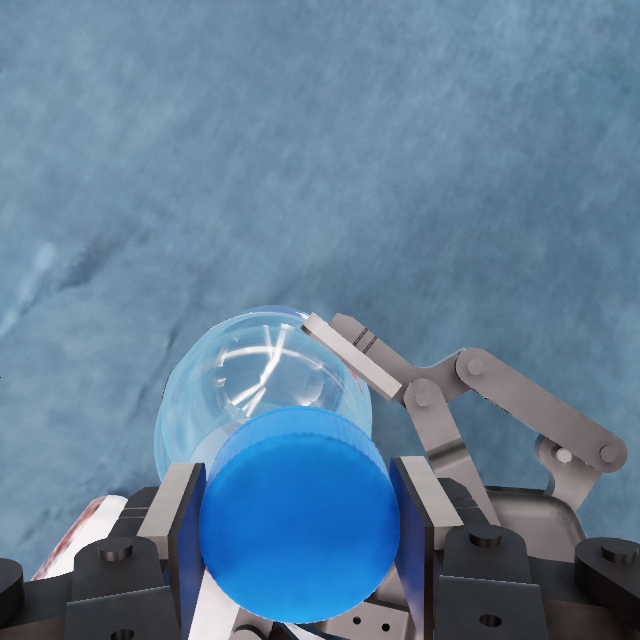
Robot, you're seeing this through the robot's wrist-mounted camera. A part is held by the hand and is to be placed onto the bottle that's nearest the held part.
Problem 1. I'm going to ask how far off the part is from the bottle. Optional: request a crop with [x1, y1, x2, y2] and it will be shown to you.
[110, 290, 460, 640]
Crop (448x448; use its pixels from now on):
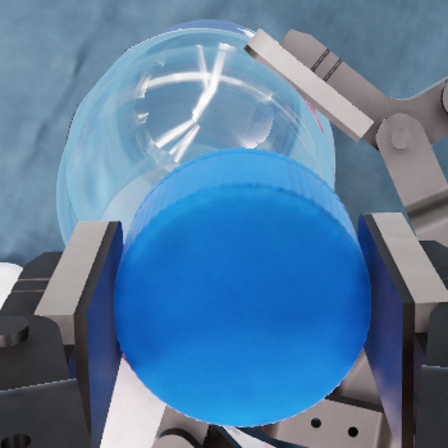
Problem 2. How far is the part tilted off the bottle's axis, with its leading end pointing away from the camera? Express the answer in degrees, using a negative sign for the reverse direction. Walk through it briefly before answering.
Leading end at [241, 259]
20 mm back along its center line: [243, 311]
If it were straight, that would be at [243, 299]
The difference has a component of 11.4 px further from the camera
At about 6.38 px/mm, that's 11.4 / 6.38 = 1.8 mm
Its back end leans asin(1.8 / 20) = 5° that way, so its leading end points nearer to the camera
=> -5
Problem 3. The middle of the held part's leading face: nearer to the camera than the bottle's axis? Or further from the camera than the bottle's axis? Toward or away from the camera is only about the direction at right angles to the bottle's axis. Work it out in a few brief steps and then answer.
Leading end at [241, 259], bottle at [187, 256]
Gap along the axis ≈ 4.0 mm
Pushed straight on, it lands at [241, 252]
Its miss has a component of 5.4 px nearer to the camera
Scale that way ≈ 5.47 px/mm
Offset = 5.4 / 5.47 = 1.0 mm
=> nearer
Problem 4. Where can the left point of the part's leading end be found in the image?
[124, 256]
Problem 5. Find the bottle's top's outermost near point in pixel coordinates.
[190, 162]
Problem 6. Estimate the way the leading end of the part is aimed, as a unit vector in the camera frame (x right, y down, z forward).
[-0.05, -0.16, 0.99]
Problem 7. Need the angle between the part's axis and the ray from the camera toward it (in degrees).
23°
